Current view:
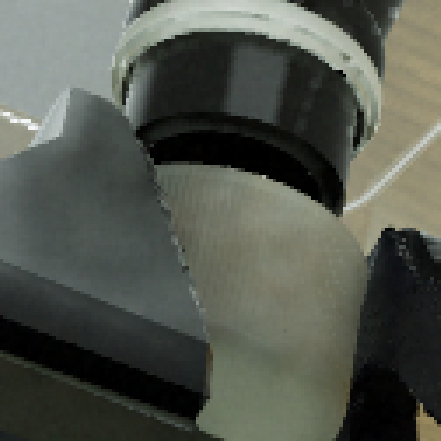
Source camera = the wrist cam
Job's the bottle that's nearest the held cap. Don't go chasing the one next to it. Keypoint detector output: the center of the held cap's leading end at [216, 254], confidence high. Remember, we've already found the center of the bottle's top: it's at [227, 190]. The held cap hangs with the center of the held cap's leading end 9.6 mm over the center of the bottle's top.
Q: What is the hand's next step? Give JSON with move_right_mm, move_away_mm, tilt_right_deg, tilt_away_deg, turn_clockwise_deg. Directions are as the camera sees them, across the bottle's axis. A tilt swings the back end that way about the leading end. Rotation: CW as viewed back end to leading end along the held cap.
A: {"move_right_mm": -0.1, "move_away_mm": 2.9, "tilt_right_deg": 1, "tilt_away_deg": 0, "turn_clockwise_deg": 0}
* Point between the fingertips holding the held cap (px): [227, 195]
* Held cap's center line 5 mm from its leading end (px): [207, 299]
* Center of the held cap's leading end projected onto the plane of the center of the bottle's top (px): [231, 174]
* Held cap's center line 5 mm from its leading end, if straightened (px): [208, 299]
